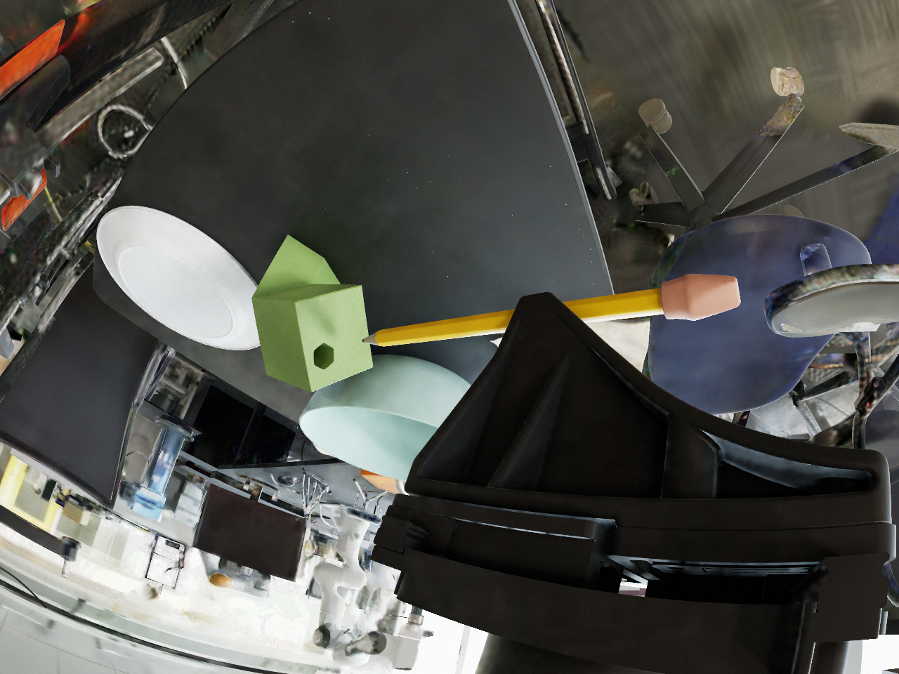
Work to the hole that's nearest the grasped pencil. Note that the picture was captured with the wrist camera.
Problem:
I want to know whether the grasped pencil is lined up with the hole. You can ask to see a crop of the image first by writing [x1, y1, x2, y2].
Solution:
[290, 270, 410, 390]
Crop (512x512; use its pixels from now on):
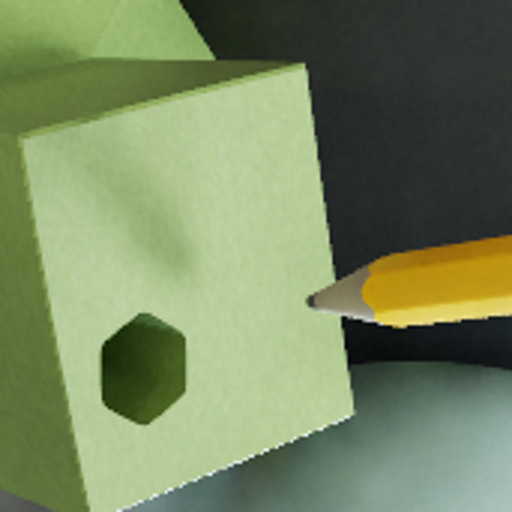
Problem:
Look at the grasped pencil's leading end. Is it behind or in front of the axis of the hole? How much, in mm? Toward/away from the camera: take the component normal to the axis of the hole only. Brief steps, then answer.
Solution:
Leading end at [310, 302], hole at [144, 369]
Gap along the axis ≈ 18.6 mm
Pushed straight in, it lands at [216, 285]
Its miss has a component of 54.0 px away from the viewer
Scale that way ≈ 6.66 px/mm
Offset = 54.0 / 6.66 = 8.1 mm
Answer: Behind, 8.1 mm
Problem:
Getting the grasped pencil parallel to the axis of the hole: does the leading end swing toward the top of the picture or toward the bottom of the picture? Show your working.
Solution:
Leading end at [310, 302]
20 mm back along its center line: [423, 286]
If it were straight, that would be at [425, 322]
The difference has a component of 34.9 px toward the top of the picture
At about 9.34 px/mm, that's 34.9 / 9.34 = 3.7 mm
Its rear end leans asin(3.7 / 20) = 11° that way, so its leading end points toward the bottom of the picture
Answer: Up
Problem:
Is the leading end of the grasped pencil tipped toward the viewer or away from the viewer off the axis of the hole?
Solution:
Away
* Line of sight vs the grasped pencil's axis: 38°
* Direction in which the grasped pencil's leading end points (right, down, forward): [-0.75, 0.09, 0.65]
